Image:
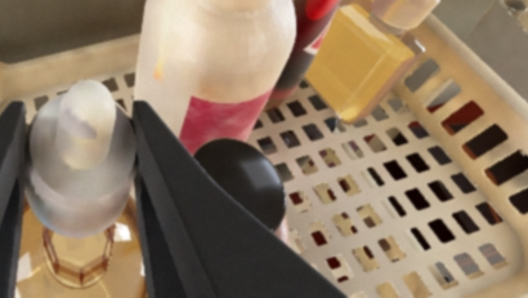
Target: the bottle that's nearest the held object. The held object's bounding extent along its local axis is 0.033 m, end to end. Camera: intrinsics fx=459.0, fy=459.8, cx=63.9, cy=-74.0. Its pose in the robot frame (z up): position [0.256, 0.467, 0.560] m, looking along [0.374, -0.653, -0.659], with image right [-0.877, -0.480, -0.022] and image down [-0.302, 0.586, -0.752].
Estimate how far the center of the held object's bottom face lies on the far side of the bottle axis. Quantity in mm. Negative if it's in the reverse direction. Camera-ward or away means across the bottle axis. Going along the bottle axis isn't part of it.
2
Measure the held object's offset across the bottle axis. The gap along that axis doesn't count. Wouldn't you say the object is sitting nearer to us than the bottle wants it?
No
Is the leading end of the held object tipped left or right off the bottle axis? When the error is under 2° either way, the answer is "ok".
ok
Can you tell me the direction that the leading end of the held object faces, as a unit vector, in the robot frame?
[0.01, -0.01, -1.00]
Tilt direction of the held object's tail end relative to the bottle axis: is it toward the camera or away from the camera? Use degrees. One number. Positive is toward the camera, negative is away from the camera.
1
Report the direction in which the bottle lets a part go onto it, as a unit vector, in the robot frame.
[0.00, 0.00, -1.00]
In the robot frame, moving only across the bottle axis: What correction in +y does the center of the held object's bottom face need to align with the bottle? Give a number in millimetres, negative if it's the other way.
1
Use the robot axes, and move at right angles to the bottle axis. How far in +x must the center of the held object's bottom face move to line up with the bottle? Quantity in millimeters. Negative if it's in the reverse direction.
-1
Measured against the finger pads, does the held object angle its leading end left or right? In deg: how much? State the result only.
1° left
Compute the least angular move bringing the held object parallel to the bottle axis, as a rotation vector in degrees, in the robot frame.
[0, 1, 0]
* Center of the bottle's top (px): (78, 228)
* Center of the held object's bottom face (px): (77, 175)
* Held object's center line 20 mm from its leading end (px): (77, 137)
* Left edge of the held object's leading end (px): (23, 175)
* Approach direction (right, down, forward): [0.02, 0.75, 0.66]
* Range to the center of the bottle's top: 15.0 cm
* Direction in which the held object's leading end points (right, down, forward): [0.02, 0.74, 0.67]
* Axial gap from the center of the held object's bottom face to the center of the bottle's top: 32 mm
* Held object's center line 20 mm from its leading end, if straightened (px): (77, 136)
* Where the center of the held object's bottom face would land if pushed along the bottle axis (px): (77, 221)
